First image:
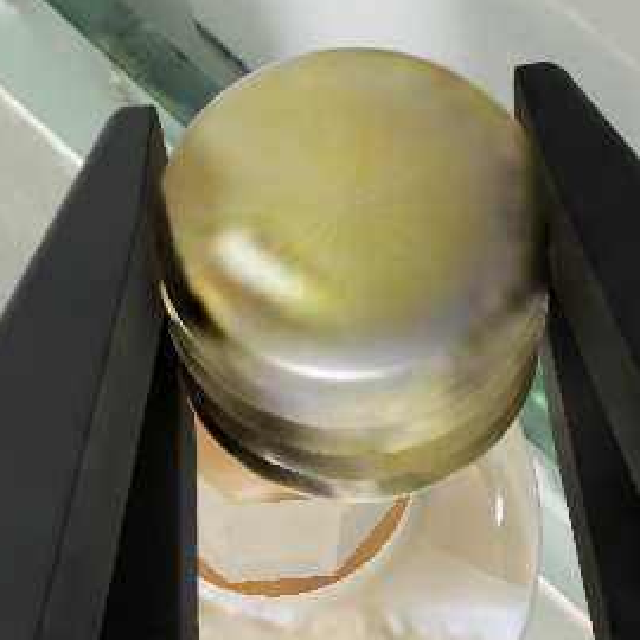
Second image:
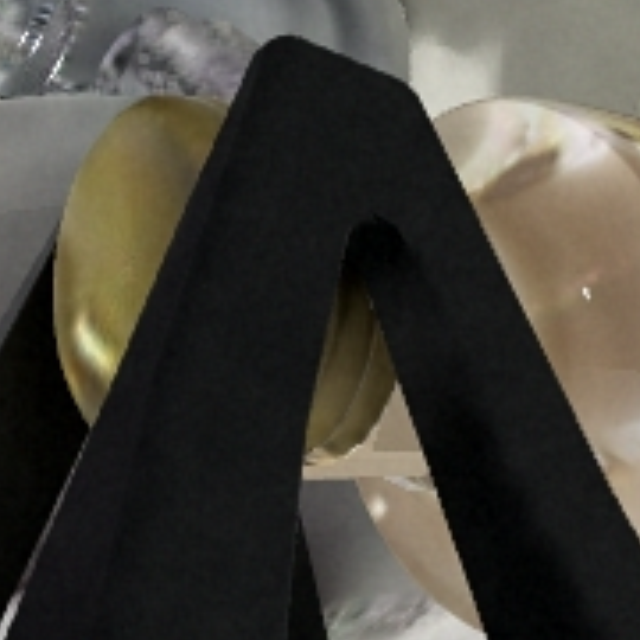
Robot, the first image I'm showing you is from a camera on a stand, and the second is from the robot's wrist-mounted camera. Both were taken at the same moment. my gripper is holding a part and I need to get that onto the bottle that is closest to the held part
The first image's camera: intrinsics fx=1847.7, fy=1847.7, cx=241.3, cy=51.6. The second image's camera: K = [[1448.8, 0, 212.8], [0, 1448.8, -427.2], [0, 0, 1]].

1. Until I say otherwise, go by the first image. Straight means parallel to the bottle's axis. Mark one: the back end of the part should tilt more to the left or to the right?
right
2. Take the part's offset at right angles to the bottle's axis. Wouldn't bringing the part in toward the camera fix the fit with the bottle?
Yes
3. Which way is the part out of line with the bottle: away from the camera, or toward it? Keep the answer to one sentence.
It is out of line away from the camera.
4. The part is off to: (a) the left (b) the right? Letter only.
b
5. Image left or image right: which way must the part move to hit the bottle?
Image left
